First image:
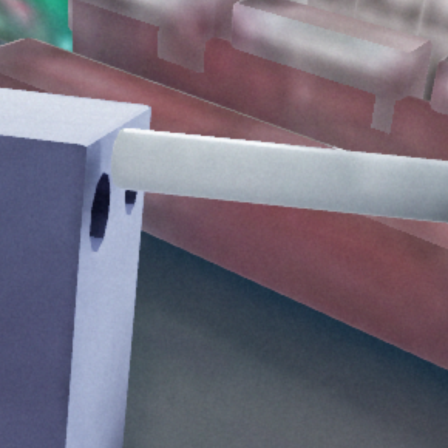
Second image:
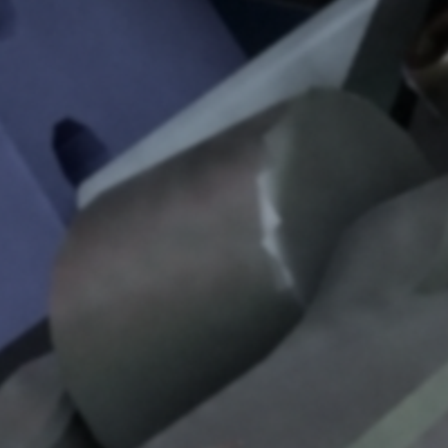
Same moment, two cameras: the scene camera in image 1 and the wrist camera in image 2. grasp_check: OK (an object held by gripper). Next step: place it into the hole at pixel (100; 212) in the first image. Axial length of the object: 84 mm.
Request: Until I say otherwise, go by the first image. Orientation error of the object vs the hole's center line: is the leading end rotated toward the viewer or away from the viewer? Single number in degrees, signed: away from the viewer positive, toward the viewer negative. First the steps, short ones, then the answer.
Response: Leading end at (116,158)
30 mm back along its center line: (399,187)
If it were straight, that would be at (398,191)
The difference has a component of 0.3 px toward the viewer
At about 1.19 px/mm, that's 0.3 / 1.19 = 0.3 mm
Its tail end leans asin(0.3 / 30) = 1° that way, so its leading end points away from the viewer
Answer: 1
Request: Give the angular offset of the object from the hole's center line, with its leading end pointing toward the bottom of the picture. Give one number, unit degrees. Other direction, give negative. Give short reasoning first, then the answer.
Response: Leading end at (116,158)
30 mm back along its center line: (399,187)
If it were straight, that would be at (398,191)
The difference has a component of 4.3 px toward the top of the picture
At about 9.51 px/mm, that's 4.3 / 9.51 = 0.5 mm
Its tail end leans asin(0.5 / 30) = 1° that way, so its leading end points toward the bottom of the picture
Answer: 1
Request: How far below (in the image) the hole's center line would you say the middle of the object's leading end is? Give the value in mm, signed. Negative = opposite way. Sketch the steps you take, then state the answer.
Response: Leading end at (116,158), hole at (100,212)
Gap along the axis ≈ 2.3 mm
Pushed straight in, it lands at (95,155)
Its miss has a component of 55.6 px toward the top of the picture
Scale that way ≈ 9.17 px/mm
Offset = 55.6 / 9.17 = 6.1 mm
Answer: -6.1
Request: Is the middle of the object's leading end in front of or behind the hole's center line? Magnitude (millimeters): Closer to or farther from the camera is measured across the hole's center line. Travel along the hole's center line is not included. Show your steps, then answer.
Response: The first image: leading end at (116,158), hole at (100,212)
The second image: leading end at (99,217), hole at (87,162)
Let g be the gap along the axis, d the offset away from the first image's camera, and s the offset downward in the first image
s ≈ -6.1 mm
In the first image it looks 0.9 mm out along the axis: 0.98 g + 0.21 d + 0.01 s = 0.9
In the second image it looks 4.3 mm across the axis (down is positive): -0.97 d + 0.25 s = 4.3
Solving: g = 2.3 mm, d = -6.0 mm
Answer: 6.0 mm in front
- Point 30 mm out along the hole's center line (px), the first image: (365,244)
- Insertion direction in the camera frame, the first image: [-0.99, -0.12, 0.01]
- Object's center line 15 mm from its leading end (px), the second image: (234,121)
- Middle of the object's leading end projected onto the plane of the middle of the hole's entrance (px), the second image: (79,231)
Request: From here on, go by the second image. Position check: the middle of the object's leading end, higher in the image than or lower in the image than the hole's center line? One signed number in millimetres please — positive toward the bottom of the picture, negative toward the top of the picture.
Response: 4.5
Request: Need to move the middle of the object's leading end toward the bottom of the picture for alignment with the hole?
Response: No
